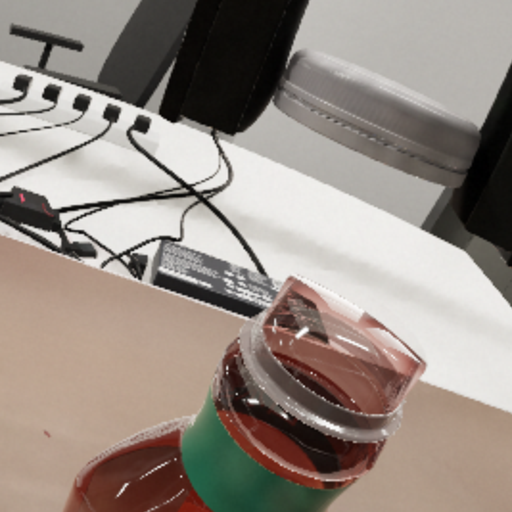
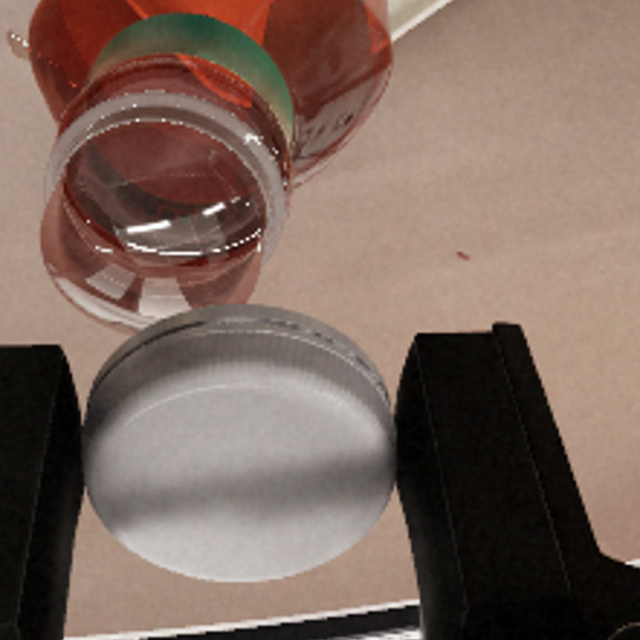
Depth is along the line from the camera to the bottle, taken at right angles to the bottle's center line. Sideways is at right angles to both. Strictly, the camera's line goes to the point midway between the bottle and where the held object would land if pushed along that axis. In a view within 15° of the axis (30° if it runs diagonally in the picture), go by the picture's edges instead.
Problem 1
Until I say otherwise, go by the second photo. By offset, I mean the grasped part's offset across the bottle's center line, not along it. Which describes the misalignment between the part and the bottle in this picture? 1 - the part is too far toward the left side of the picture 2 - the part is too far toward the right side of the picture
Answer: 2
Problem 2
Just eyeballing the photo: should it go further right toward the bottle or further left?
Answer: It should go further left.
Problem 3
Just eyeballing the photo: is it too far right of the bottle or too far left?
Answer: It's too far right.
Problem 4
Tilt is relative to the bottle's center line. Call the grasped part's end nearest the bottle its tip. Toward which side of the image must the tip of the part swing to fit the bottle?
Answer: Right
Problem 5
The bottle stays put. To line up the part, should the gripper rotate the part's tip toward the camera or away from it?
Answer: Rotate the tip 2° toward the camera.
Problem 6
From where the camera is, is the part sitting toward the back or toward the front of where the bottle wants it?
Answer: back
